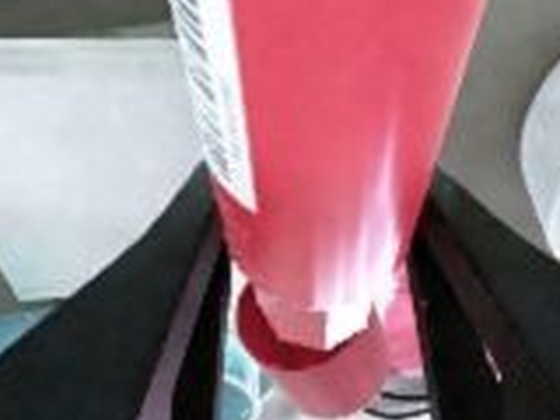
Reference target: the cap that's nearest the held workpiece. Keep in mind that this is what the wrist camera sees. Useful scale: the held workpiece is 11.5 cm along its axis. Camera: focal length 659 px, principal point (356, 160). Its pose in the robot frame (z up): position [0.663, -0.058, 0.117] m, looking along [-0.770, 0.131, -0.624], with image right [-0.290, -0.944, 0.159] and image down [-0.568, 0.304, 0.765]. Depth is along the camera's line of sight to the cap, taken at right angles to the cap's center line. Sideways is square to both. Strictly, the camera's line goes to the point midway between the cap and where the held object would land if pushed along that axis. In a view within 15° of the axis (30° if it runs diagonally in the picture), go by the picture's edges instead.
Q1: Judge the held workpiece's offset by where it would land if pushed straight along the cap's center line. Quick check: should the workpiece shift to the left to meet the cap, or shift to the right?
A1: It should shift to the left.
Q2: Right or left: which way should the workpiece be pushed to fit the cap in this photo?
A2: It should be pushed to the left.
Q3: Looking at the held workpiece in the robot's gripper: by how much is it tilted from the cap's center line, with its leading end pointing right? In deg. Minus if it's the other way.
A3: -10
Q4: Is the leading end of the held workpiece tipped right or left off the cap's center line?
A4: Left
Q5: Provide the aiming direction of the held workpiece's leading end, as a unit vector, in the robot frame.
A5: [-0.93, 0.33, -0.13]
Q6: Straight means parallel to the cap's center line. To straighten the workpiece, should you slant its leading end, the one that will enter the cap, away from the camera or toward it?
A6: toward
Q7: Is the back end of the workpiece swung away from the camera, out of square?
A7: No
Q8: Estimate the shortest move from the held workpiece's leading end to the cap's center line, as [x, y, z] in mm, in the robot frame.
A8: [0.4, 5.4, -1.1]
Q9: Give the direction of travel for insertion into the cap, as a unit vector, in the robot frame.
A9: [-1.00, 0.09, 0.04]
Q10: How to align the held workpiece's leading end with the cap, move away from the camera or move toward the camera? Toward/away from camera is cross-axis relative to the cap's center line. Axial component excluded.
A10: Away
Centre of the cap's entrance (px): (300, 303)
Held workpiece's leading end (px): (316, 291)
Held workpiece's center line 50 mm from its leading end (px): (320, 185)
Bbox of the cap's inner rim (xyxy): [239, 248, 363, 366]
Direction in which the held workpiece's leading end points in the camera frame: [-0.06, 0.54, 0.84]
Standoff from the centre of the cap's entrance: 5 mm
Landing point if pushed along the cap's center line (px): (322, 302)
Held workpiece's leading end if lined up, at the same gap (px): (294, 293)
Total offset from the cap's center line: 6 mm
